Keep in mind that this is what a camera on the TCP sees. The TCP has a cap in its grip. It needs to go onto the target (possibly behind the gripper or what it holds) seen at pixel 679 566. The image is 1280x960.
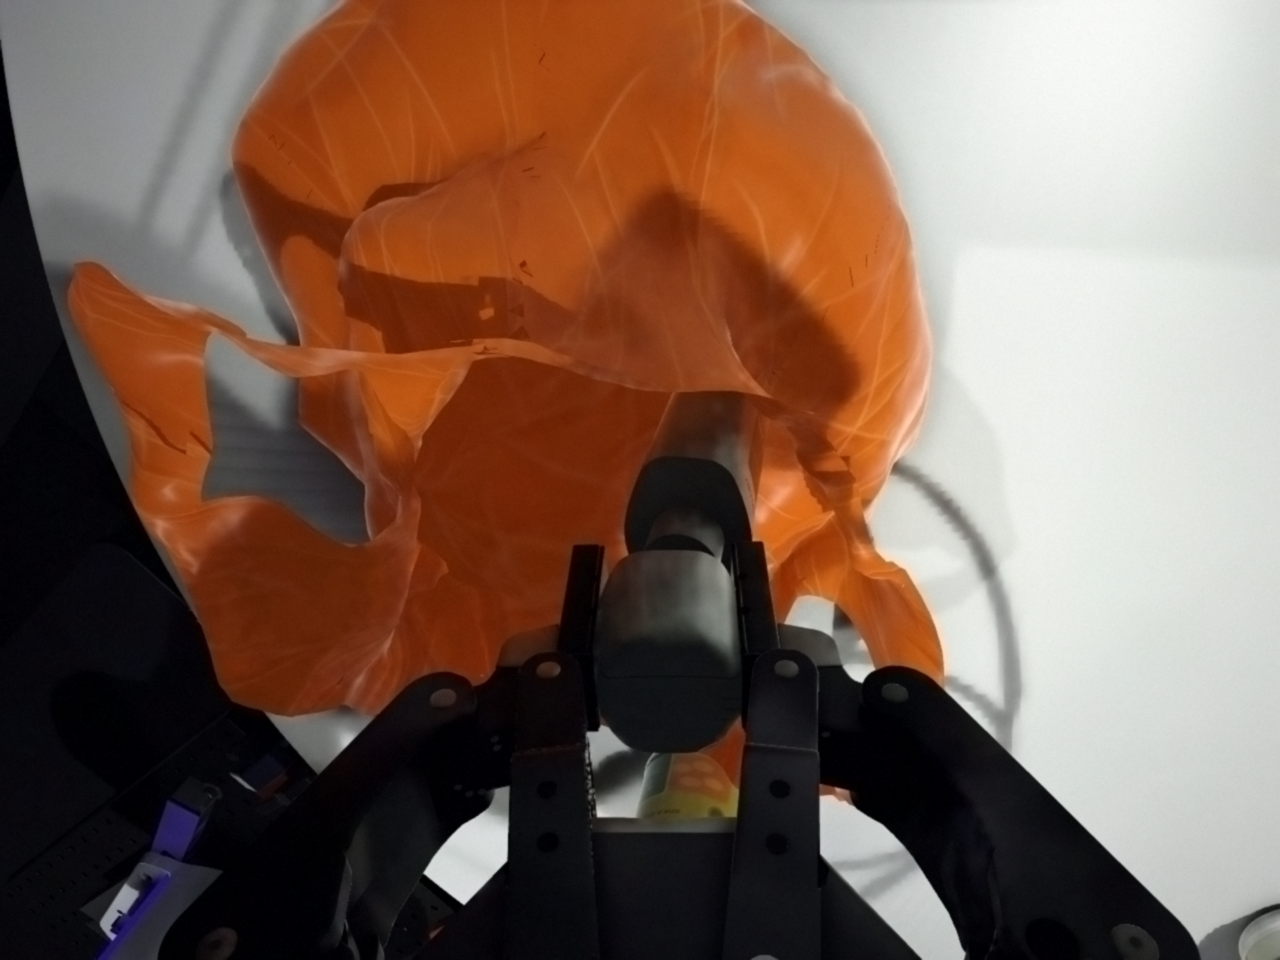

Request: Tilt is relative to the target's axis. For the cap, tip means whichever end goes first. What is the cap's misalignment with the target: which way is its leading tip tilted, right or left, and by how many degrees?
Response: Left, 12.5 degrees
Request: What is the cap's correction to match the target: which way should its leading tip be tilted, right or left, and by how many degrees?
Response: Right, 12.5 degrees
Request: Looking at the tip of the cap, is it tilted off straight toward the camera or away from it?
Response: Toward
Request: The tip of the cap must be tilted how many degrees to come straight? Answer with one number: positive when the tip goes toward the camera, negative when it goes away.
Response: -12.3°
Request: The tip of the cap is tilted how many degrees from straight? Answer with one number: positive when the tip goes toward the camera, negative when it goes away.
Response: +12.3°
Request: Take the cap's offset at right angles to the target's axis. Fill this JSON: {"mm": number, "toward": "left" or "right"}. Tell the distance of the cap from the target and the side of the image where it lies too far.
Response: {"mm": 1, "toward": "right"}
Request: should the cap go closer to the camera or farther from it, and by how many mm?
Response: closer to the camera, 3 mm
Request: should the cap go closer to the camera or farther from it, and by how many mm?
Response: closer to the camera, 3 mm
